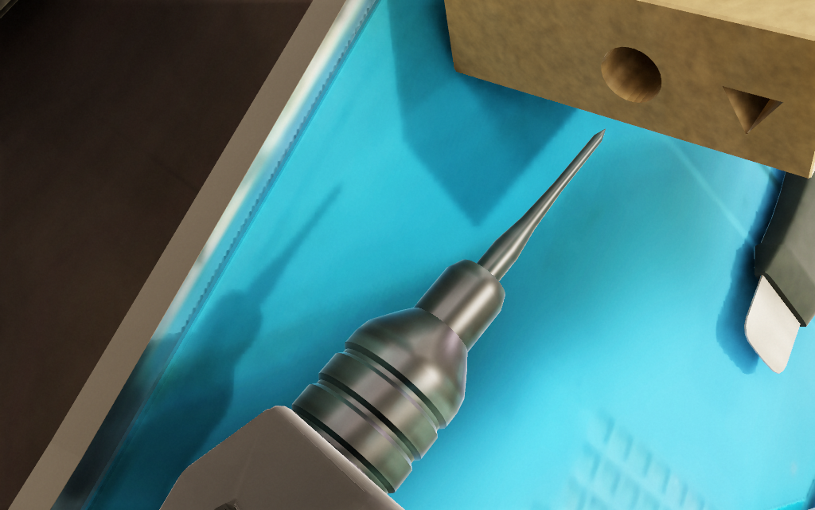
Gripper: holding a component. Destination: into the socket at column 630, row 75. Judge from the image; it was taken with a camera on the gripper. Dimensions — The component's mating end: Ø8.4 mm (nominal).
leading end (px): [605, 128]
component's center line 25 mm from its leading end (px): [493, 265]
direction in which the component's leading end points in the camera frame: [0.62, -0.72, 0.31]
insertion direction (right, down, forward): [0.58, -0.66, 0.47]
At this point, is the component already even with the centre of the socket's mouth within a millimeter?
no
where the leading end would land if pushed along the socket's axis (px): [671, 45]
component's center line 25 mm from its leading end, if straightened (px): [505, 253]
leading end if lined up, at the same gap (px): [565, 155]
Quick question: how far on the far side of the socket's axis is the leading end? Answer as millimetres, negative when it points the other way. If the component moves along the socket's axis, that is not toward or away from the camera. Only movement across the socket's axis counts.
-9.2
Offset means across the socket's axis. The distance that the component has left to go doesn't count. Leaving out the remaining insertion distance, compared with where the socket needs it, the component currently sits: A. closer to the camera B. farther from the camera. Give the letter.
A
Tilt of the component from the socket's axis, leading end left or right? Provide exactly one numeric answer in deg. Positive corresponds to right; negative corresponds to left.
1
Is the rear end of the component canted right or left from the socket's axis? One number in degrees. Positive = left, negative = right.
1
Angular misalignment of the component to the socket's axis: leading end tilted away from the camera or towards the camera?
towards
